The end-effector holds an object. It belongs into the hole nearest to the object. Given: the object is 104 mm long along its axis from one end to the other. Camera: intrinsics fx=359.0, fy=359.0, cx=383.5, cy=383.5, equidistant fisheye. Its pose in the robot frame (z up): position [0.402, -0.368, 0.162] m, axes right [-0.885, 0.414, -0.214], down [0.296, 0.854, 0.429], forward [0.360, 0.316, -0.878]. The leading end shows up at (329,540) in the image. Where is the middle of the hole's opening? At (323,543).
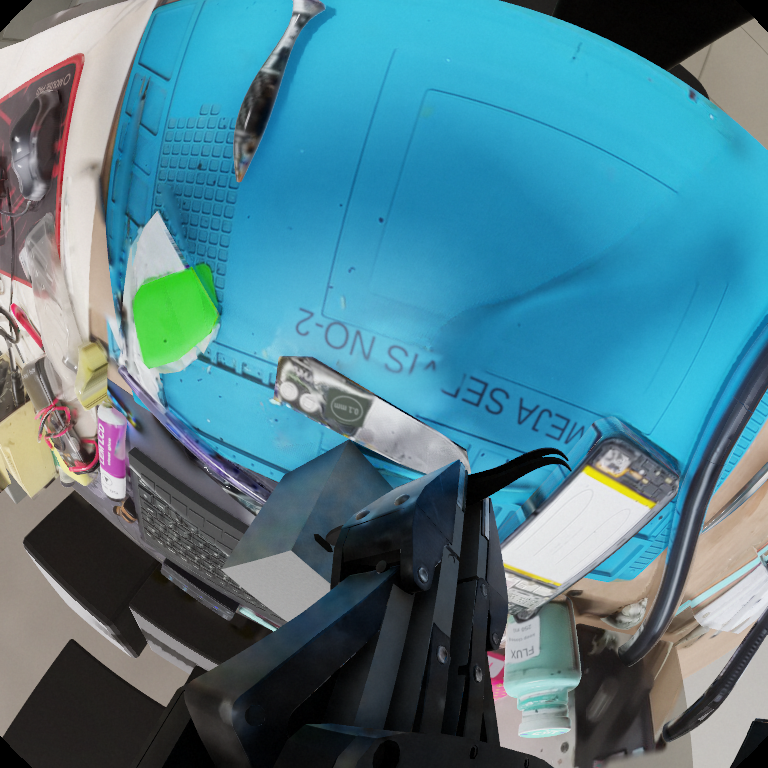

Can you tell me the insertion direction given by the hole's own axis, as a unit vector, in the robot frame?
[0.97, 0.23, 0.00]
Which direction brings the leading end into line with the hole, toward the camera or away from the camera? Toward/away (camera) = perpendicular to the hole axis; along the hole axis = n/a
Toward
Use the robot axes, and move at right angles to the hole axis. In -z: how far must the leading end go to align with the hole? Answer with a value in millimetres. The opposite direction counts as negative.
-1
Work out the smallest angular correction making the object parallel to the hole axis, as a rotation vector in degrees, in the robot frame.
[0, -1, 0]
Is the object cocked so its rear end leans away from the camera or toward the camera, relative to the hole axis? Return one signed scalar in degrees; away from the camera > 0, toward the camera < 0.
0
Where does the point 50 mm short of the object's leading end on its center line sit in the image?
(422,509)
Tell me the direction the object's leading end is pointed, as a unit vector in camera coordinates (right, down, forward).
[-0.77, 0.47, 0.43]
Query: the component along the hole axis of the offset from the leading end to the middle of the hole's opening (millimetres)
2 mm
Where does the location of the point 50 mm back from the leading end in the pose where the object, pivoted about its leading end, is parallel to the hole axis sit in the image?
(422,507)
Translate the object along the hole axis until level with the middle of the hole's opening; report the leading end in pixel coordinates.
(325,542)
